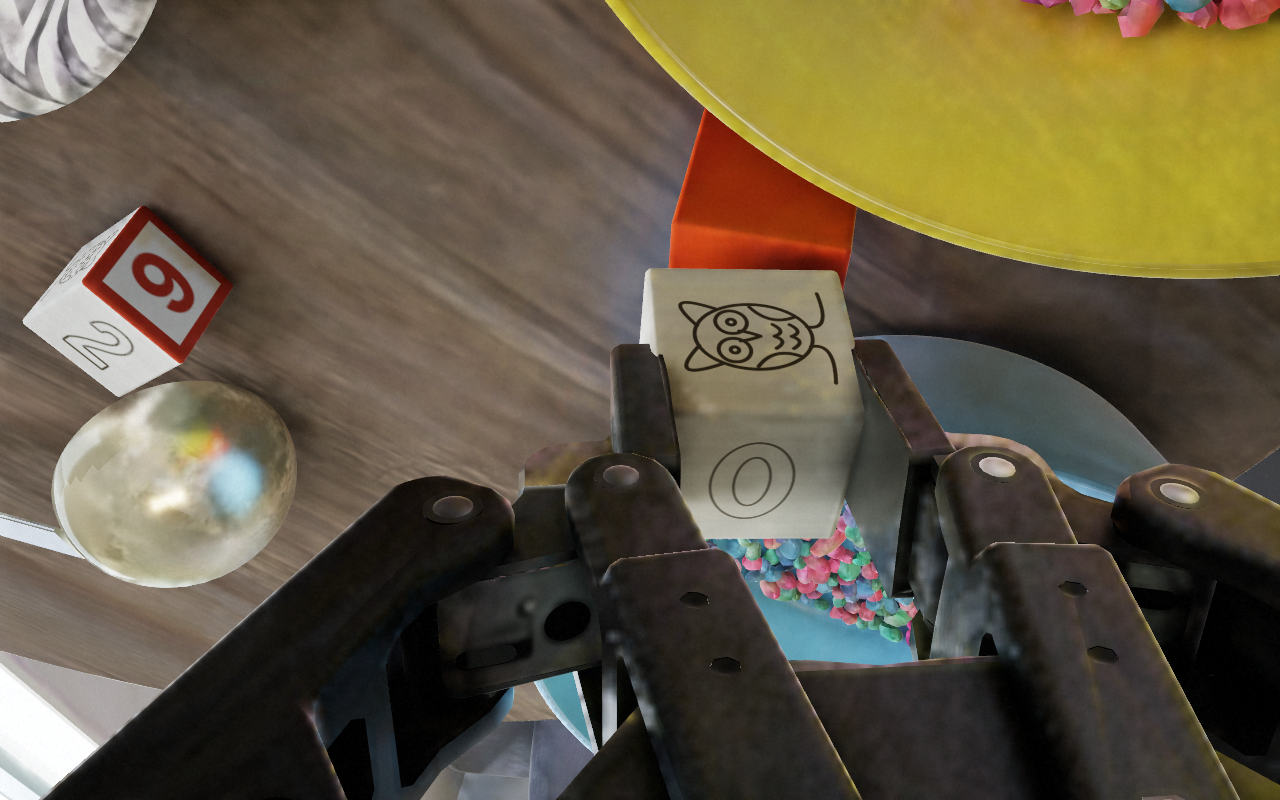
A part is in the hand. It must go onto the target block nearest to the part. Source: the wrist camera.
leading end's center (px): (731, 335)
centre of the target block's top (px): (751, 304)
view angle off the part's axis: 46°
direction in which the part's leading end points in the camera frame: [-0.05, -0.75, 0.66]
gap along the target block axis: 8.0 mm
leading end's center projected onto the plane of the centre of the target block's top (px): (738, 302)
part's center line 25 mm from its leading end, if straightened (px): (707, 451)

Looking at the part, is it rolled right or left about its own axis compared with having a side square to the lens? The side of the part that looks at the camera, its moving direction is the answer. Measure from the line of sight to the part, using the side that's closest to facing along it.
right

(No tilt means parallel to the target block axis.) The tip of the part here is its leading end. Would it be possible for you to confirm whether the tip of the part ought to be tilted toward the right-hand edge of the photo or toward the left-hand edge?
It ought to be tilted toward the right-hand edge.
